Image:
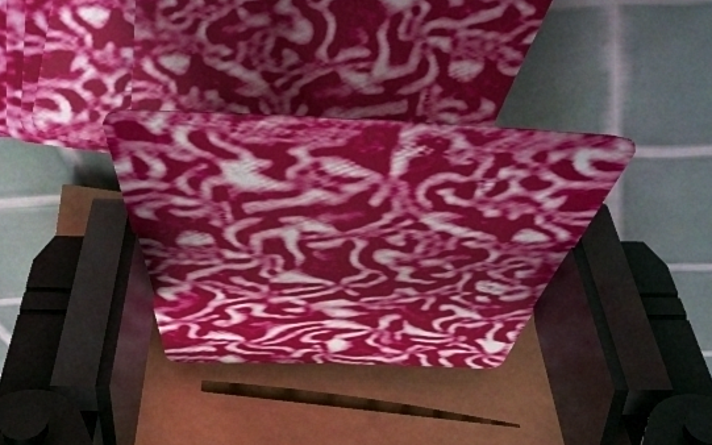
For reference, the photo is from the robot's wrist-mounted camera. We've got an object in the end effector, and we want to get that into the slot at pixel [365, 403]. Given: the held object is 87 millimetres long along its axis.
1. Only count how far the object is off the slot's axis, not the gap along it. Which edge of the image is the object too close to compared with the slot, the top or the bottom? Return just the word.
top
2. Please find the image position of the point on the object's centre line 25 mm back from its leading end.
(341, 316)
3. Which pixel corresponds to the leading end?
(333, 364)
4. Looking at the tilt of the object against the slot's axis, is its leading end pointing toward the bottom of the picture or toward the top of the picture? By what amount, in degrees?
7 deg up
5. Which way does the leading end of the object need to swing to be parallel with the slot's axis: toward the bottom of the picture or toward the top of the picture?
down
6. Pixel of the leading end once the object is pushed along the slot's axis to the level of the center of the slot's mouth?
(324, 377)
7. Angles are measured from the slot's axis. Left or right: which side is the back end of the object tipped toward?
Left
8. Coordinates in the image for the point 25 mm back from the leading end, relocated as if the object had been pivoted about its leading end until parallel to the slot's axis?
(377, 299)
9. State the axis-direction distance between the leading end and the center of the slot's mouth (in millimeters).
5.9
